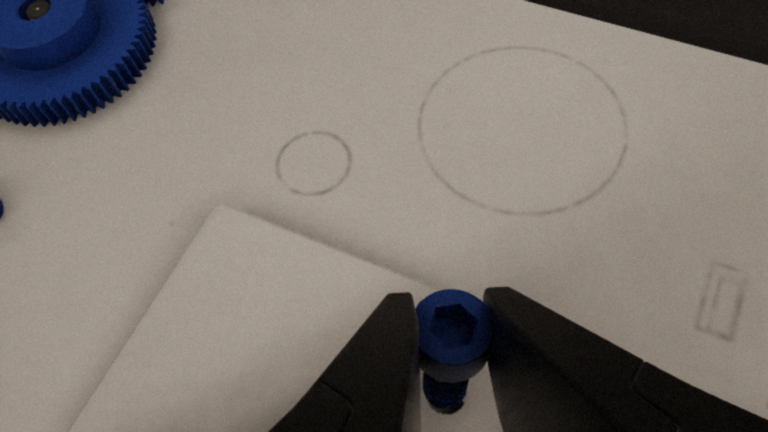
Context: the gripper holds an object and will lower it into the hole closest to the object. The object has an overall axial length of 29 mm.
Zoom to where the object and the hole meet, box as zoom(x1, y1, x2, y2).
zoom(370, 282, 520, 432)
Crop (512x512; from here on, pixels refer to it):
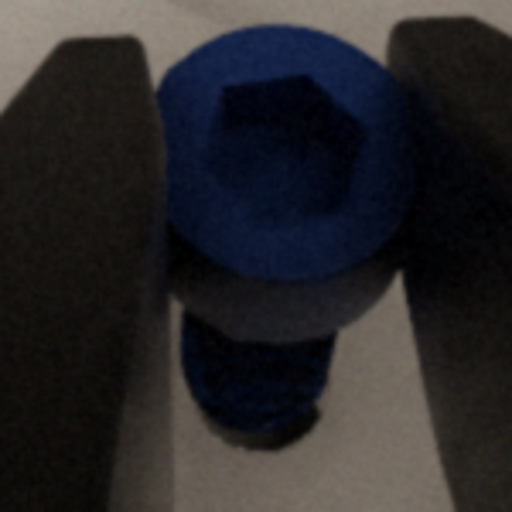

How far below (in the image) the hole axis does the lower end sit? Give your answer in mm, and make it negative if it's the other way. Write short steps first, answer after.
Lower end at (253, 360), hole at (259, 380)
Gap along the axis ≈ 22.2 mm
Pushed straight in, it lands at (252, 447)
Its miss has a component of 66.3 px toward the bottom of the picture
Scale that way ≈ 15.54 px/mm
Offset = 66.3 / 15.54 = 4.3 mm
So: 4.3

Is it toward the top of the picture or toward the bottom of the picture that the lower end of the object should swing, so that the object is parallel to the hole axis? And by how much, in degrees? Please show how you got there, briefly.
Lower end at (253, 360)
20 mm back along its center line: (272, 219)
If it were straight, that would be at (255, 255)
The difference has a component of 36.8 px toward the top of the picture
At about 20.05 px/mm, that's 36.8 / 20.05 = 1.8 mm
Its tail end leans asin(1.8 / 20) = 5° that way, so its lower end points toward the bottom of the picture
So: 5 deg up
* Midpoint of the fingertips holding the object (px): (240, 131)
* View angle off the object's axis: 20 deg
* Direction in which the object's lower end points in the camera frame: [0.03, 0.56, 0.83]
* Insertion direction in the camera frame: [0.08, 0.48, 0.87]
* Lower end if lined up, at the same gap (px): (261, 285)
